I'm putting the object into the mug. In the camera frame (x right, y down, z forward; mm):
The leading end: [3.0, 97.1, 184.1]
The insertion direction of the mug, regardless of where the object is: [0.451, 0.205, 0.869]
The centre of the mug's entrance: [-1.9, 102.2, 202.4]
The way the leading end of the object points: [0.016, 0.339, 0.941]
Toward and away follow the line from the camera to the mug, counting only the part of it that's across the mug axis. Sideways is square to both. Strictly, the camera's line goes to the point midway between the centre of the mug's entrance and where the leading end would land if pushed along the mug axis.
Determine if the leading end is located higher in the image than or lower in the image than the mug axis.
Lower

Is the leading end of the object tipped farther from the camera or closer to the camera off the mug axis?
Farther

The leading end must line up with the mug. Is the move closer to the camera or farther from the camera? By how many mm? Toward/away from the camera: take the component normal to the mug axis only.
Farther, 11.7 mm
